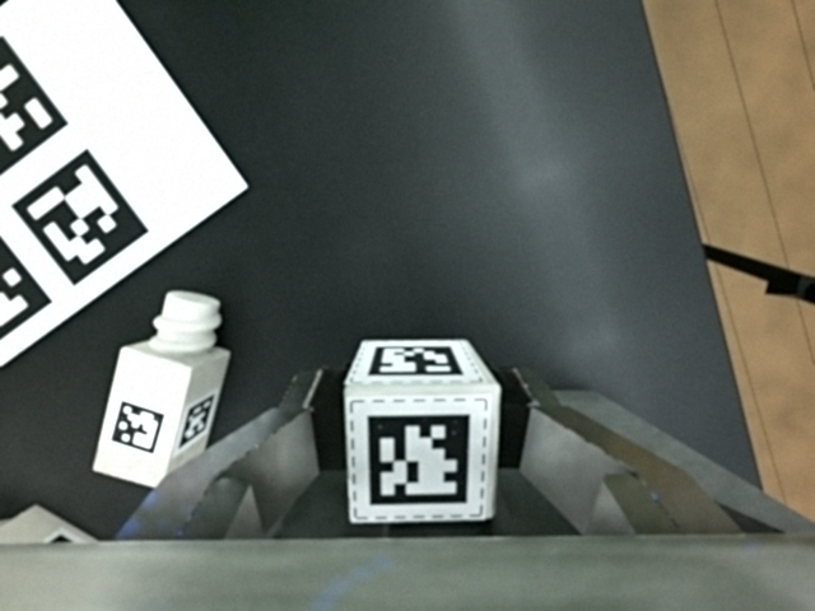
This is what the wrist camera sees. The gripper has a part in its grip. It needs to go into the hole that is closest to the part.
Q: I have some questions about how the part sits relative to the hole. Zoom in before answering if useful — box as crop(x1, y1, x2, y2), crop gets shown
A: crop(240, 180, 650, 590)
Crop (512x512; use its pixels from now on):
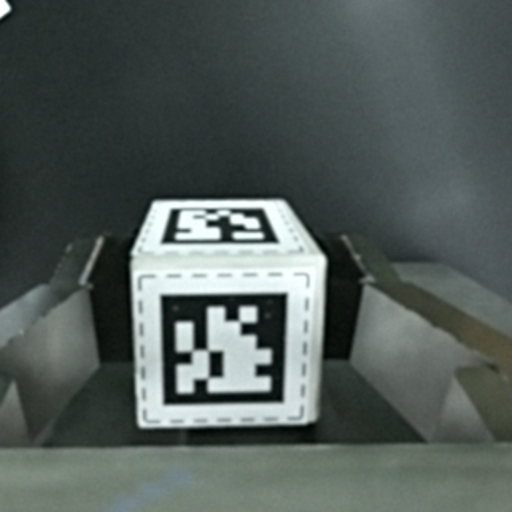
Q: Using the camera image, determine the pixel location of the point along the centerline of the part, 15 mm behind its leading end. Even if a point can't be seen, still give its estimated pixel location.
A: [223, 295]
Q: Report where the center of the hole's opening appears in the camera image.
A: [259, 415]
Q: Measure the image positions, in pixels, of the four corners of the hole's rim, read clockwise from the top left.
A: [185, 367], [315, 366], [369, 487], [174, 490]
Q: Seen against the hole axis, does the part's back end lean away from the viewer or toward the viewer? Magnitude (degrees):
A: 5° toward
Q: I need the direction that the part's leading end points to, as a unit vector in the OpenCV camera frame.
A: [0.00, 0.98, 0.18]
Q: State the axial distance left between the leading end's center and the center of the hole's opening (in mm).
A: 10.8
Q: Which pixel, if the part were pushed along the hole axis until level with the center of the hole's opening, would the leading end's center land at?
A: [223, 415]
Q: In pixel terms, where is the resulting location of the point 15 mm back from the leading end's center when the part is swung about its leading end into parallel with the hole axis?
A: [222, 292]
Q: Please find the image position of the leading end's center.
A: [222, 364]
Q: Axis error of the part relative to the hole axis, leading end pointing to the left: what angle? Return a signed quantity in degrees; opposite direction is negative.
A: 1
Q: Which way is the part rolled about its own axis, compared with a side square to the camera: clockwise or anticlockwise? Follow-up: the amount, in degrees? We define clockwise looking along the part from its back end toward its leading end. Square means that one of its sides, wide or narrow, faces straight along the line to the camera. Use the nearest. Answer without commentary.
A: 3° anticlockwise
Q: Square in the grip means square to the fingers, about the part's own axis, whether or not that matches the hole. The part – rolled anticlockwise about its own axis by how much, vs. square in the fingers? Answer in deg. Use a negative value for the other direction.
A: 1
